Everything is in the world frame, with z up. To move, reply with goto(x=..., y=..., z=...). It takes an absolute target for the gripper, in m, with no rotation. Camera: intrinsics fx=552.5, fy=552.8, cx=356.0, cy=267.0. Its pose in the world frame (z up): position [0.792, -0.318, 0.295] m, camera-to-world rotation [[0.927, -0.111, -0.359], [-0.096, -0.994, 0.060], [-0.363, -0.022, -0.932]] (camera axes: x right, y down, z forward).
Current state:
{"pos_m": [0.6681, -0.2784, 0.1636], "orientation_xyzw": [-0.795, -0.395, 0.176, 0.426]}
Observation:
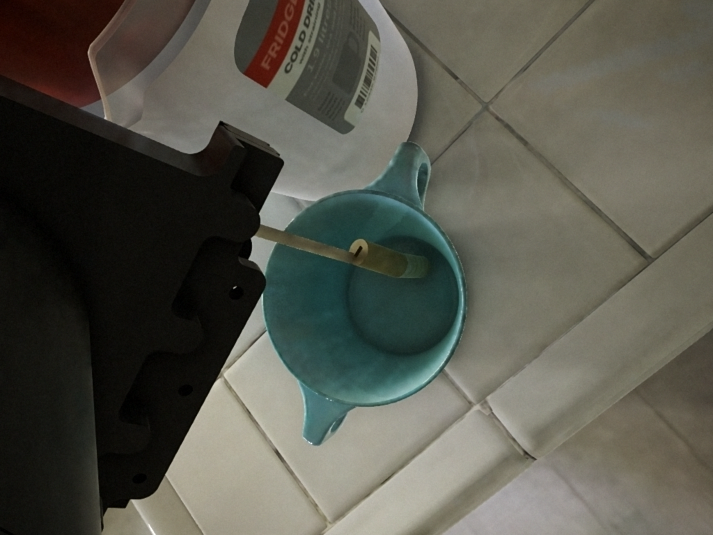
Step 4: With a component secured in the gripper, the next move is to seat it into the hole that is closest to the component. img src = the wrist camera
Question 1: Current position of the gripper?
[0.6681, -0.2784, 0.1636]
